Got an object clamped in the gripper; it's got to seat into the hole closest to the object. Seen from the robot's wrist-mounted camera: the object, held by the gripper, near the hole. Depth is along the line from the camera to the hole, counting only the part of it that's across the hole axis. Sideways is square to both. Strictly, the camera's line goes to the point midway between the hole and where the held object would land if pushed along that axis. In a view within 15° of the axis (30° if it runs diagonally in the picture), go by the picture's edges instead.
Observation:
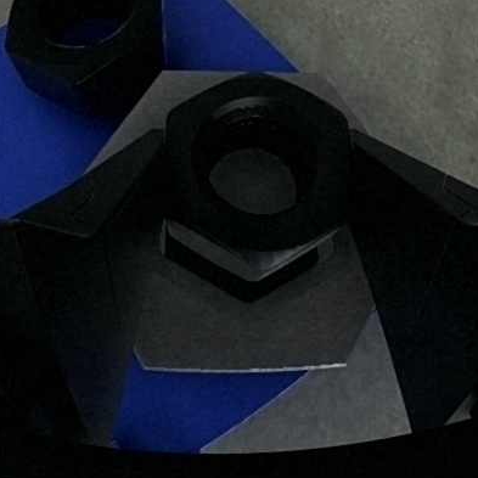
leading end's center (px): (250, 194)
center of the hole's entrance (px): (247, 207)
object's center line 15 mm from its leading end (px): (256, 176)
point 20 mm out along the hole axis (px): (256, 182)
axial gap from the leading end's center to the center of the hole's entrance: 0.8 mm
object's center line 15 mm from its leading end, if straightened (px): (256, 175)
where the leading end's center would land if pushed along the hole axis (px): (249, 195)

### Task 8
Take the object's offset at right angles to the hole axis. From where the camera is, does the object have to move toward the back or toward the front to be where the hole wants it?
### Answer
front

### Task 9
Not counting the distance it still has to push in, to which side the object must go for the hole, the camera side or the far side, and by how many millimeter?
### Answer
To the camera side, 3.4 mm.
